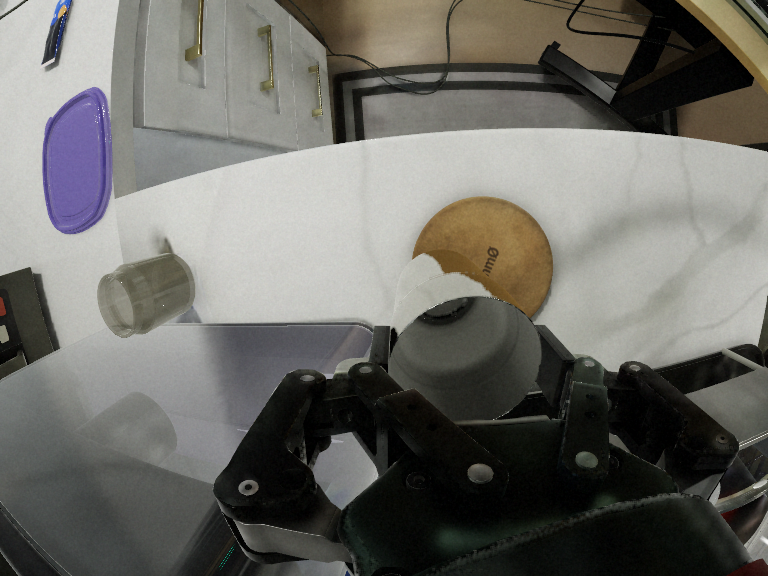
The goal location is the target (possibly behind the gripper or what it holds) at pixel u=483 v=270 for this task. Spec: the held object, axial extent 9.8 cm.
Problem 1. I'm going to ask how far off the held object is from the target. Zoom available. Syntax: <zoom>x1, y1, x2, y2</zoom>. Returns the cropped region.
<zoom>280, 60, 700, 480</zoom>
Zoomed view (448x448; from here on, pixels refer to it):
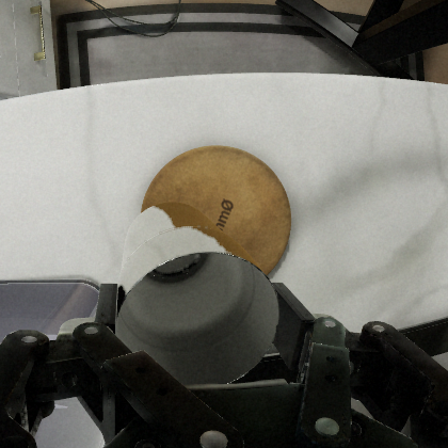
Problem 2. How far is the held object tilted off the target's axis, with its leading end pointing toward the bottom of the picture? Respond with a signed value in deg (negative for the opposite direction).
-5.8
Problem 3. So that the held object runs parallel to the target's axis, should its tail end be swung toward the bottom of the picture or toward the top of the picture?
up
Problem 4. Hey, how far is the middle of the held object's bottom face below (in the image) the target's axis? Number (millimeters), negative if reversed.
10.8
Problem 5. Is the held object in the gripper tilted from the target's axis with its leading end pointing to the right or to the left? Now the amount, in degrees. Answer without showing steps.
left, 10.5°
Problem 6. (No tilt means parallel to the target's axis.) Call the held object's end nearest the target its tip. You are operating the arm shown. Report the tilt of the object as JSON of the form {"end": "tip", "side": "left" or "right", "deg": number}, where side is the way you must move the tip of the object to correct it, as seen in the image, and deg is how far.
{"end": "tip", "side": "right", "deg": 10.5}
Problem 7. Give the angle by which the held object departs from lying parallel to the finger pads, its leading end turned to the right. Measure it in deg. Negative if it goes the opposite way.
-0.8
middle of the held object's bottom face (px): [169, 242]
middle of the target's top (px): [217, 224]
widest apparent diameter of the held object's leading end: 76 px
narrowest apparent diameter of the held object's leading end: 70 px
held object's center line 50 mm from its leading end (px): [181, 277]
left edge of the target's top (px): [140, 220]
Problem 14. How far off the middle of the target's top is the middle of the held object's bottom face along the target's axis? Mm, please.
Can't tell exactly when looking along the axis: roughly 0 to 22 mm. A look from the side would settle it.
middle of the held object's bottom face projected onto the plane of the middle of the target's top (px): [169, 238]
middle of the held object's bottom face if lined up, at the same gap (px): [218, 227]
